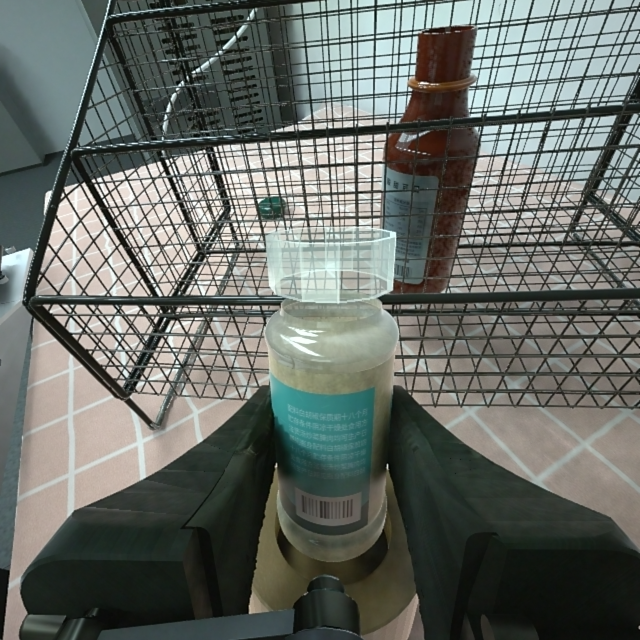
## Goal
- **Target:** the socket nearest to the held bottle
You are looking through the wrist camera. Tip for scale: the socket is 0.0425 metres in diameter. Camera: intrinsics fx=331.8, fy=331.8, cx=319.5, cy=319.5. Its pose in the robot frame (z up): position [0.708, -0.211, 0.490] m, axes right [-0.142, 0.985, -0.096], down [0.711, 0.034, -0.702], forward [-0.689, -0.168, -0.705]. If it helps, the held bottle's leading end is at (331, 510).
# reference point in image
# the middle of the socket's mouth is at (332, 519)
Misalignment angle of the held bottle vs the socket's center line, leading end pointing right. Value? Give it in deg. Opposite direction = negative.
1
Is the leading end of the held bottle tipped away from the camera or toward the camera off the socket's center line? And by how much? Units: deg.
3° toward
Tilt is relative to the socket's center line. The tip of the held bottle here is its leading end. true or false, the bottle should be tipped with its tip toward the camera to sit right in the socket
false
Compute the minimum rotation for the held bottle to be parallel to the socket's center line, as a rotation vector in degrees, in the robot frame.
[-1, 3, -1]
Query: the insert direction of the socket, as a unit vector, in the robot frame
[0.35, -0.04, -0.93]
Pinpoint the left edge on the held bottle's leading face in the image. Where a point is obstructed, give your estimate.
(280, 508)
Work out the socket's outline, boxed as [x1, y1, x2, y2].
[274, 471, 391, 585]
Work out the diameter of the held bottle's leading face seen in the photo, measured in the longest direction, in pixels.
104
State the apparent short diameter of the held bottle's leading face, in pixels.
94
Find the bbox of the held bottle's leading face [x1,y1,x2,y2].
[280, 470, 383, 564]
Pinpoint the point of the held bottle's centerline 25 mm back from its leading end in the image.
(331, 457)
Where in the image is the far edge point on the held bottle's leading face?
(332, 470)
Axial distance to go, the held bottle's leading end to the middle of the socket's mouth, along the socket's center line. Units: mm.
5.5 mm
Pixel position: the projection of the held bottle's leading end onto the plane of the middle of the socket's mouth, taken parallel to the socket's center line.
(331, 520)
